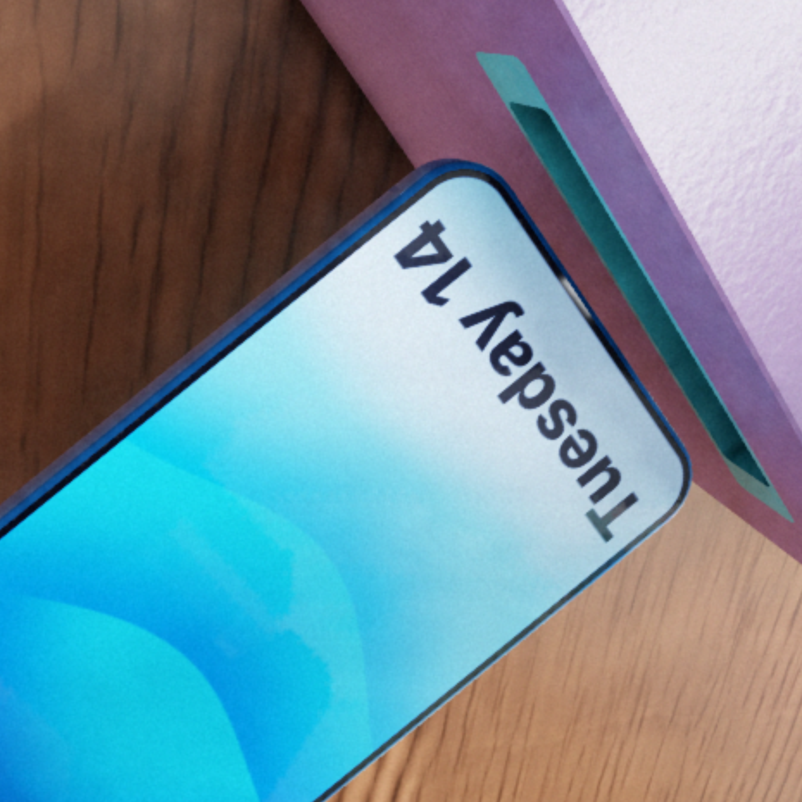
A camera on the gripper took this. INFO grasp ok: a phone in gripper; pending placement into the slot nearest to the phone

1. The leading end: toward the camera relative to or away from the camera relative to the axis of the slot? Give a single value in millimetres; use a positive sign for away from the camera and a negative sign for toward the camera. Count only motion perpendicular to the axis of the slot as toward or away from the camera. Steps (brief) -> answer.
Leading end at (594, 319), slot at (648, 308)
Gap along the axis ≈ 6.4 mm
Pushed straight in, it lands at (625, 294)
Its miss has a component of 7.4 px away from the camera
Scale that way ≈ 1.79 px/mm
Offset = 7.4 / 1.79 = 4.1 mm
=> 4.1
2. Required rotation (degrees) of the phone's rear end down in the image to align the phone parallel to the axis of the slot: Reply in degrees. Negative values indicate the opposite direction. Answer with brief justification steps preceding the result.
Leading end at (594, 319)
50 mm back along its center line: (354, 512)
If it were straight, that would be at (353, 509)
The difference has a component of 3.0 px down in the image
At about 6.35 px/mm, that's 3.0 / 6.35 = 0.5 mm
Its rear end leans asin(0.5 / 50) = 1° that way, so its leading end points up in the image
=> -1
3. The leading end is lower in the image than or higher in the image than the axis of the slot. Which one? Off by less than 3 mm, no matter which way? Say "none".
Higher
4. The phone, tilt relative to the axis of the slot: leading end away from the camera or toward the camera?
Away
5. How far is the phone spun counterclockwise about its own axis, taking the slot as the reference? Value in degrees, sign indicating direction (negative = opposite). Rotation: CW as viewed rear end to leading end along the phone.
5
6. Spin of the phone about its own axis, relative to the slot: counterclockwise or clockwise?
Counterclockwise
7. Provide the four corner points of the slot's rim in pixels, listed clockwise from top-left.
(506, 101), (546, 109), (772, 489), (724, 457)
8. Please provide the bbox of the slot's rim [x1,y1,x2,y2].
[506, 101, 772, 489]
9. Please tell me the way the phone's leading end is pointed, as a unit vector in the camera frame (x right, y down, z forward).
[0.78, -0.63, 0.01]
